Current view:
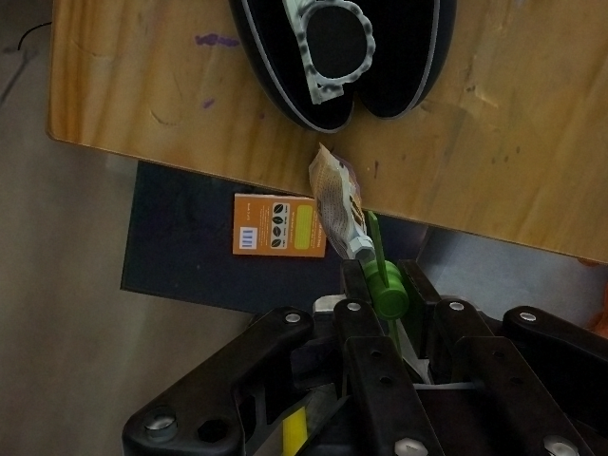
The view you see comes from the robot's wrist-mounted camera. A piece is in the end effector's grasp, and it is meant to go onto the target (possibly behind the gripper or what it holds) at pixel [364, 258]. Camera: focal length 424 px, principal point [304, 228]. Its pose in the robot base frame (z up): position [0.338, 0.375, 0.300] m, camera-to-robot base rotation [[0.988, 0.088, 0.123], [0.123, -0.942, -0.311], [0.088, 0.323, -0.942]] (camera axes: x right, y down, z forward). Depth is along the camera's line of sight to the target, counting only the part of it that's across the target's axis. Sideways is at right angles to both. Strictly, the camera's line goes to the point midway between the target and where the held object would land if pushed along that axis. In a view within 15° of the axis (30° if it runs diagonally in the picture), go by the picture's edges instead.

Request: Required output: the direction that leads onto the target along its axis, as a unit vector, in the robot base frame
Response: [0.00, 0.00, -1.00]

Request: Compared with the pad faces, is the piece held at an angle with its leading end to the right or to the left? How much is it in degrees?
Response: 5° left

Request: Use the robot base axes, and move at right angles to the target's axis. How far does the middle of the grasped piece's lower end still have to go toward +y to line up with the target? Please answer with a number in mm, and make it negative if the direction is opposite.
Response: -2.4

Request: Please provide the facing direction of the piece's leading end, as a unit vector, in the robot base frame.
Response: [-0.01, 0.01, -1.00]

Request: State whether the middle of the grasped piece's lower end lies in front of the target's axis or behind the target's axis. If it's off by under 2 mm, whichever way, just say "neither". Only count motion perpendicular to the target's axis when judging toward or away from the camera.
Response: in front

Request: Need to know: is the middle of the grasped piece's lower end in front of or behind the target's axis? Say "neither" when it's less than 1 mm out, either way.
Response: in front

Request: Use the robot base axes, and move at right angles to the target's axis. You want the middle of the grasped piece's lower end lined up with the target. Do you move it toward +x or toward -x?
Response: +x

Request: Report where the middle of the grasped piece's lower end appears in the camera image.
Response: [377, 280]

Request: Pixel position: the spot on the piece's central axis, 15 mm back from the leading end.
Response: [388, 298]

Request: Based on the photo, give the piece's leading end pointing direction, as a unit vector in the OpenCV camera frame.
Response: [-0.10, -0.33, 0.94]

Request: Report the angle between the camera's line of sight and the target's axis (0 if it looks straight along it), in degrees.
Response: 26

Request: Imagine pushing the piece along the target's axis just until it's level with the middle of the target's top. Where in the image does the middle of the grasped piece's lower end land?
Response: [361, 253]

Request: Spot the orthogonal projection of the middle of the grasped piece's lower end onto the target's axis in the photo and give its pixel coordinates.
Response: [380, 286]
